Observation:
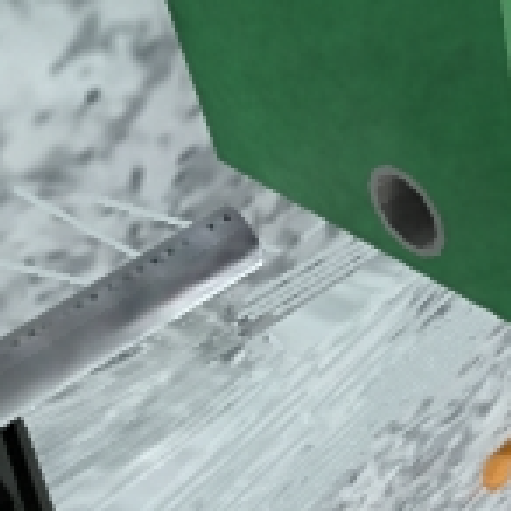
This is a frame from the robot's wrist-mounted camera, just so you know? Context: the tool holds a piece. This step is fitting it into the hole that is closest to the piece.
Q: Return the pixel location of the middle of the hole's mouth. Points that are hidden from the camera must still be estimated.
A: [405, 211]

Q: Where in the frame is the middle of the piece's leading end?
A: [241, 234]

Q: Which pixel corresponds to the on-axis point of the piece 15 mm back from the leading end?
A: [127, 304]

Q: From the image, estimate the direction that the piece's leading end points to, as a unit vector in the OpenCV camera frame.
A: [0.85, -0.49, 0.19]

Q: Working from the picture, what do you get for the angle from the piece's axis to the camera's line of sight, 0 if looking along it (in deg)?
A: 70.8

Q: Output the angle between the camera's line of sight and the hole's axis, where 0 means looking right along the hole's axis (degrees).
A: 61.7

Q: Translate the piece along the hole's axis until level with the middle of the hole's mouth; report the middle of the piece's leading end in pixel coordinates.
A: [349, 171]

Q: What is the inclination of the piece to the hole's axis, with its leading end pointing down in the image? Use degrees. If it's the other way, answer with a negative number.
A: -0.6

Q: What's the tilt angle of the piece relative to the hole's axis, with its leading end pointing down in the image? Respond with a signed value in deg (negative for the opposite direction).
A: -0.6

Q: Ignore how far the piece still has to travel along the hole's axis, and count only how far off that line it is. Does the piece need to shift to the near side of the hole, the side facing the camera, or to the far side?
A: near
